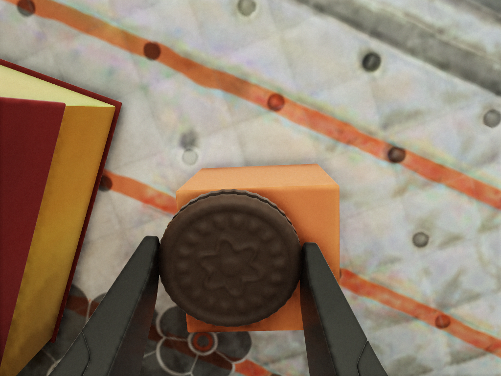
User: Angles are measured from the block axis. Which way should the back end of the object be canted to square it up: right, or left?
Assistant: It should be canted left.

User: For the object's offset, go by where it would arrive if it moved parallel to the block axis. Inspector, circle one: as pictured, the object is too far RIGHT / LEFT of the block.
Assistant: Left

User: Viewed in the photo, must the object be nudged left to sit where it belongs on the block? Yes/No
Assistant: No

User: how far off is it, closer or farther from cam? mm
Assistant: closer, 5.3 mm

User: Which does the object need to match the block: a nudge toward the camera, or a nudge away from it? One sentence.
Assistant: It needs a nudge away from the camera.

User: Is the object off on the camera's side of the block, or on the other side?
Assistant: the camera's side

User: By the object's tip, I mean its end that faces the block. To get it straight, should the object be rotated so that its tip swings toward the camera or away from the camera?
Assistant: Away from the camera

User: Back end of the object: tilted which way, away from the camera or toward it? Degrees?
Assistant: Away from the camera, 5°

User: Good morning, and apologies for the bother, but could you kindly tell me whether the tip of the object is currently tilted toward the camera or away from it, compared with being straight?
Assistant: Toward
